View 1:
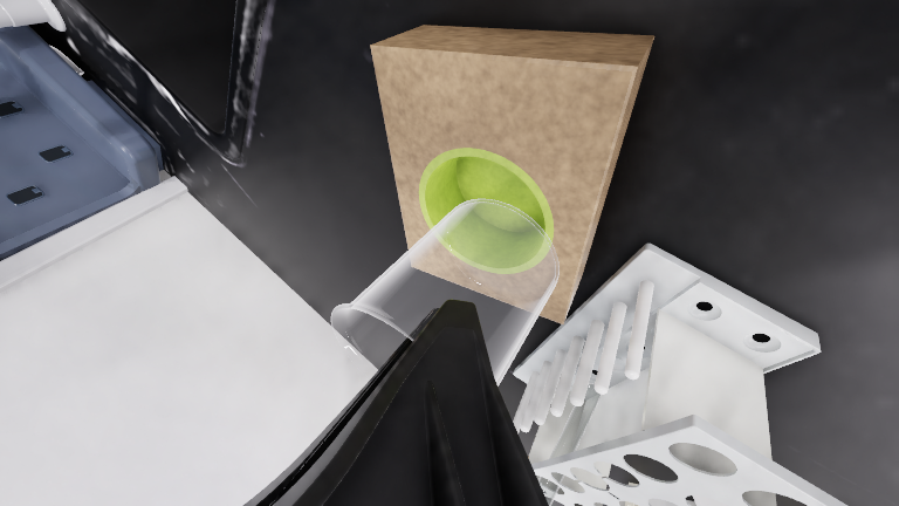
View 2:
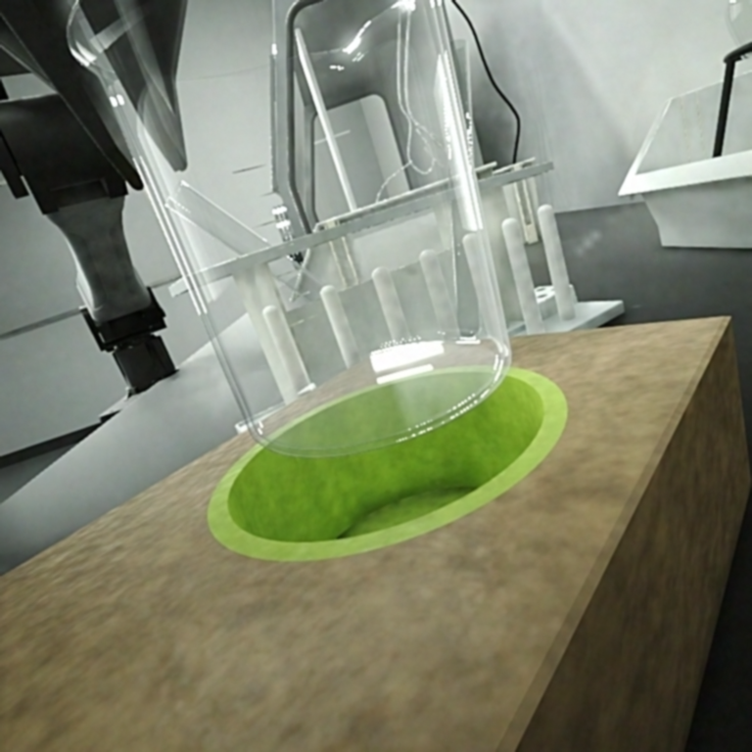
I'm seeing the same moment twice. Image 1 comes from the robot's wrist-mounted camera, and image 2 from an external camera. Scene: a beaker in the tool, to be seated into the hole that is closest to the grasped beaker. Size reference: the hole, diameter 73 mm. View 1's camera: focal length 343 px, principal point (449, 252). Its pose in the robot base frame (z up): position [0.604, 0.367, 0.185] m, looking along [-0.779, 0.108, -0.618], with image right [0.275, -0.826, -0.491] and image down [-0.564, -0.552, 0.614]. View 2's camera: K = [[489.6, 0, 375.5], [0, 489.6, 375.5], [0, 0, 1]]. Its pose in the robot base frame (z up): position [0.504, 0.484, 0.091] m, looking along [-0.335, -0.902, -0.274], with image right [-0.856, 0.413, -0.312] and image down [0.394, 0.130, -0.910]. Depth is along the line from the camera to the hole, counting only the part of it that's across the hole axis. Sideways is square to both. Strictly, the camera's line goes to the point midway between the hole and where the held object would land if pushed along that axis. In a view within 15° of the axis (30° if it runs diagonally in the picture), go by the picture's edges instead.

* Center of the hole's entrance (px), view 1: (480, 218)
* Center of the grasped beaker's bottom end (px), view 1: (499, 252)
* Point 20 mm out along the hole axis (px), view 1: (463, 239)
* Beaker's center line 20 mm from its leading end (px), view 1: (482, 273)
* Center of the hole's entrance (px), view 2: (380, 436)
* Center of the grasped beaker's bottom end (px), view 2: (379, 389)
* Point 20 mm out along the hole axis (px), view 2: (352, 356)
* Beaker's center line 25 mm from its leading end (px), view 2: (352, 302)
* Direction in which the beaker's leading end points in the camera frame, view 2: [0.28, 0.90, 0.34]
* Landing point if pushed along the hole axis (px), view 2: (383, 402)
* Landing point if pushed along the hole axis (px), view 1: (502, 247)
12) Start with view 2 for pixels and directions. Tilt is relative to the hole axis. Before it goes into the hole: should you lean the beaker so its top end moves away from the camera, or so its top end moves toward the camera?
away
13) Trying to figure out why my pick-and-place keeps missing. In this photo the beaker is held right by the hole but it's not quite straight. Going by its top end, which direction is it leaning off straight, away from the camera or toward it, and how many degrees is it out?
Toward the camera, 4°
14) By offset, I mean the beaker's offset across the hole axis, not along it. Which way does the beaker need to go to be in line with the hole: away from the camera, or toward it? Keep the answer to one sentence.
It needs to go toward the camera.
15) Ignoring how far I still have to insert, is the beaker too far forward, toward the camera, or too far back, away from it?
It's too far back.
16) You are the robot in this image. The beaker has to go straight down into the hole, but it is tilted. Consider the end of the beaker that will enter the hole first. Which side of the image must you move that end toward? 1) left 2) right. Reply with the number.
2
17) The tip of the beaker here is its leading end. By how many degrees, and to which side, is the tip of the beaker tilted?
2° to the left
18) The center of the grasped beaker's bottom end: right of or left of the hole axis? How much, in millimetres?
Right, 3.5 mm
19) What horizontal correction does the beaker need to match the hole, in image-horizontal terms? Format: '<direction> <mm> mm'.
left 3.5 mm
